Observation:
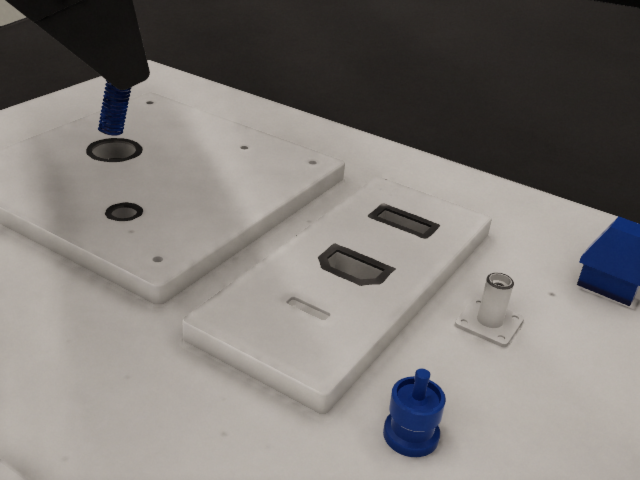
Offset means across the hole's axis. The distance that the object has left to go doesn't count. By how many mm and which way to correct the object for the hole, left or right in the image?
2.5 mm right
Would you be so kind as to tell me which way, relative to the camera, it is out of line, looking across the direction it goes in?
Away from the camera
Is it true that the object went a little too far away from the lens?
Yes
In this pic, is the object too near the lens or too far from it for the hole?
Too far
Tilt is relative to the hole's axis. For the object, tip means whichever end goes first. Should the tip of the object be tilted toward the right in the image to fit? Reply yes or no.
yes
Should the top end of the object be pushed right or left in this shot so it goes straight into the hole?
Left.
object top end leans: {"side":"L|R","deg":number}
{"side":"R","deg":14}
